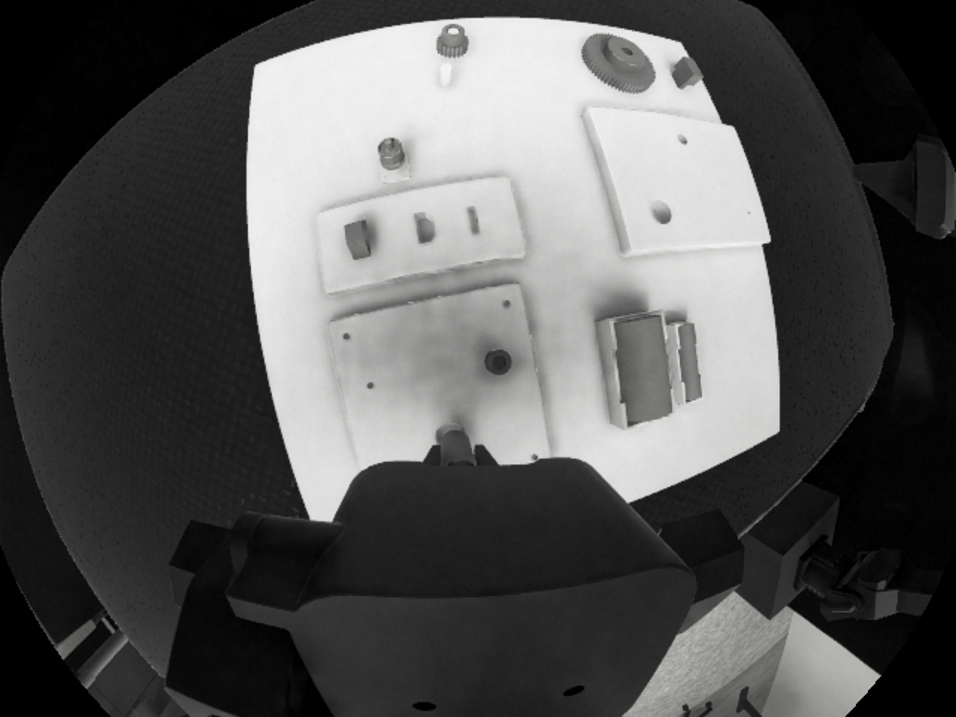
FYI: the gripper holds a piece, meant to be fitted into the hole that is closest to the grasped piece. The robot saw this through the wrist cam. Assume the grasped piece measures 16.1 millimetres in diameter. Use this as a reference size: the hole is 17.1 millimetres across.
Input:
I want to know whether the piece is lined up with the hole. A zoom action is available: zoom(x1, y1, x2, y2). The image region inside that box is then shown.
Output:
zoom(380, 360, 530, 510)
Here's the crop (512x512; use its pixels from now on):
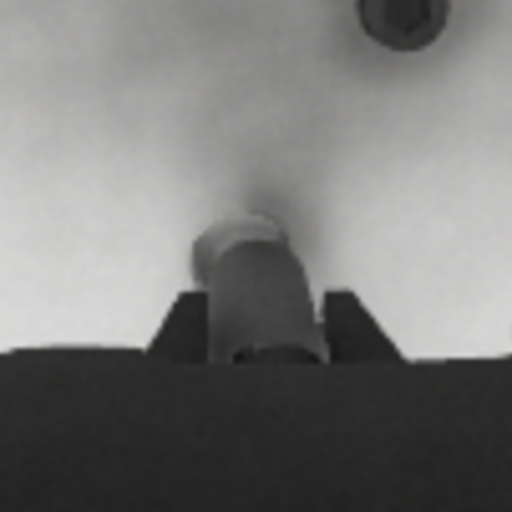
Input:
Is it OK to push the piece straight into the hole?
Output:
Not yet. Shift the piece 2 mm left and 3 mm toward the camera. Then slide it straight in.
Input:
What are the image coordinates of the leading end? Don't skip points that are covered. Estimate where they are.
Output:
(257,286)
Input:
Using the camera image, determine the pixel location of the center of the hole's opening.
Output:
(242,264)
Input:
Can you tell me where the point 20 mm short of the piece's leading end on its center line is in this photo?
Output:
(263,327)
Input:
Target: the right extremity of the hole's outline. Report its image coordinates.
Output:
(294,258)
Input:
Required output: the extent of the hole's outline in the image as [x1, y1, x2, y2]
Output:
[190, 213, 294, 314]
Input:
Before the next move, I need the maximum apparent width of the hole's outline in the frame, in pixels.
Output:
105 px
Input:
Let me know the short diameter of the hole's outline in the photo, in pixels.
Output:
100 px
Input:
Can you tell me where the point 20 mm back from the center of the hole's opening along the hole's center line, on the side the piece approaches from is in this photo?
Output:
(246,301)
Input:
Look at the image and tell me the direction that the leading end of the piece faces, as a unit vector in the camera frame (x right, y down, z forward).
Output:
[-0.10, -0.06, 0.99]
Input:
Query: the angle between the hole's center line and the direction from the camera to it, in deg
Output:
16°
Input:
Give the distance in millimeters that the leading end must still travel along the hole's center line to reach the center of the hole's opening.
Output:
Can't tell exactly from this far: roughly 0 to 9 mm. A closer look would settle it.
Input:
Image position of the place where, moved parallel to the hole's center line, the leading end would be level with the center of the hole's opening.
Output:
(256,280)
